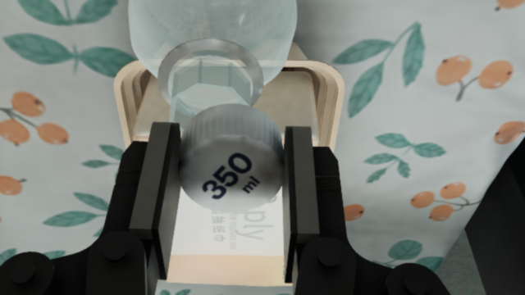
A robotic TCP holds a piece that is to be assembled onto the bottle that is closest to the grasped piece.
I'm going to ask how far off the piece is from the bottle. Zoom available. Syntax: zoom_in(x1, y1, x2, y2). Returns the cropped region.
zoom_in(130, 50, 370, 290)
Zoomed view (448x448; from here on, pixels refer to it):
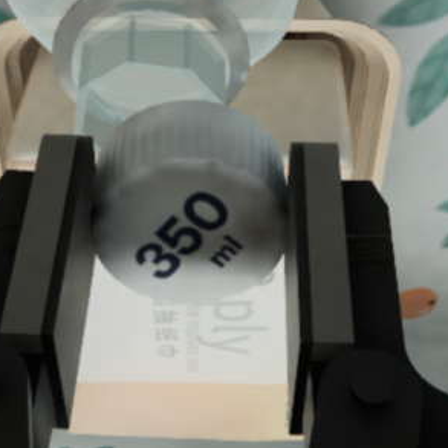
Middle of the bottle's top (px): (149, 120)
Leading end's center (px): (190, 176)
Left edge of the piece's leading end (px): (95, 174)
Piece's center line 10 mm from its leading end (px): (190, 218)
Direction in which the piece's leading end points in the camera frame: [-0.04, -0.63, 0.77]
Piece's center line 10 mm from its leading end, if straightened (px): (190, 224)
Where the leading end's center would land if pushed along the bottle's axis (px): (190, 152)
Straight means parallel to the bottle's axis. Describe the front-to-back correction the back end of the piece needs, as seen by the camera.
Leaning away from the camera
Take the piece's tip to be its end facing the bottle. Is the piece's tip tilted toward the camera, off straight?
No.
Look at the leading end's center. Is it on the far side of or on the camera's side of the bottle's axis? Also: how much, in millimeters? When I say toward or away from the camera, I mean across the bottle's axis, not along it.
6.7 mm to the far side
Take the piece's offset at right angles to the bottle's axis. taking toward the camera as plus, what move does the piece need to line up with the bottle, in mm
+6.7 mm
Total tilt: 7°
